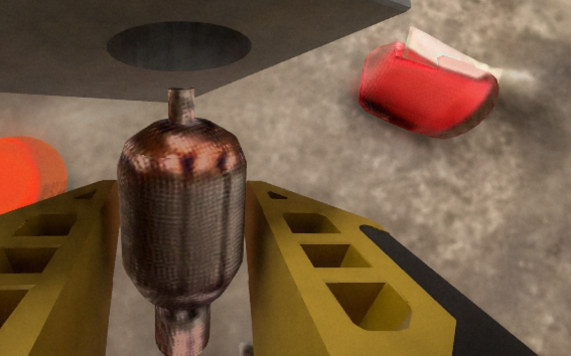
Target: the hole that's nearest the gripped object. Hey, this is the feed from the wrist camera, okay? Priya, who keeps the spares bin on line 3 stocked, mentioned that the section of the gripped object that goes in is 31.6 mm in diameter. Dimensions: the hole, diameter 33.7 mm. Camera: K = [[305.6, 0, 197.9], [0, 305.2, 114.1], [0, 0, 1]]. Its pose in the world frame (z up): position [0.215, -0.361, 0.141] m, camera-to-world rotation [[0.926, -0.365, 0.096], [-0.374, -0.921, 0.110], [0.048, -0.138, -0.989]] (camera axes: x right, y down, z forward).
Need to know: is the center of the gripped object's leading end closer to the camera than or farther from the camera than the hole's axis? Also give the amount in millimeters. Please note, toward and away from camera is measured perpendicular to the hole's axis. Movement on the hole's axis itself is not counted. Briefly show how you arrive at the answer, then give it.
Leading end at [181, 88], hole at [179, 52]
Gap along the axis ≈ 7.2 mm
Pushed straight in, it lands at [180, 60]
Its miss has a component of 8.8 px farther from the camera
Scale that way ≈ 1.3 px/mm
Offset = 8.8 / 1.3 = 6.8 mm
Final answer: farther, 6.8 mm
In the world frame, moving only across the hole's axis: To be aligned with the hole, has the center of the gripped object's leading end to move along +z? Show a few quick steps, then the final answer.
Move right ≈ -0.1 mm, along [0.94, -0.35, 0.00]
Move farther from the camera ≈ -6.7 mm, along [0.00, 0.00, -1.00]
z: -0.1 × 0.0 + -6.7 × -1.0 = 6.7 mm
Final answer: yes
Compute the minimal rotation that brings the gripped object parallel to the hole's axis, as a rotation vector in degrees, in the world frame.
[-19, 7, 1]
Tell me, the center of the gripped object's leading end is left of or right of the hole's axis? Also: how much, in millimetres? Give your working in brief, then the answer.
Leading end at [181, 88], hole at [179, 52]
Gap along the axis ≈ 7.2 mm
Pushed straight in, it lands at [180, 60]
Its miss has a component of 0.6 px right
Scale that way ≈ 4.0 px/mm
Offset = 0.6 / 4.0 = 0.2 mm
Final answer: right, 0.2 mm
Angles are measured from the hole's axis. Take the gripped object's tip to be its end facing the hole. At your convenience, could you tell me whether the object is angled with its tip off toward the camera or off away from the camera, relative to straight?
Toward
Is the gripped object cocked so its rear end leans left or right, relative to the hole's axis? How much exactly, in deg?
left, 1°
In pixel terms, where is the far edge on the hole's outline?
[180, 71]
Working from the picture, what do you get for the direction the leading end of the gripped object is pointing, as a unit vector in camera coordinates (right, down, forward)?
[0.01, -0.98, -0.21]
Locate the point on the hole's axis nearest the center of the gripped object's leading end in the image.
[180, 81]
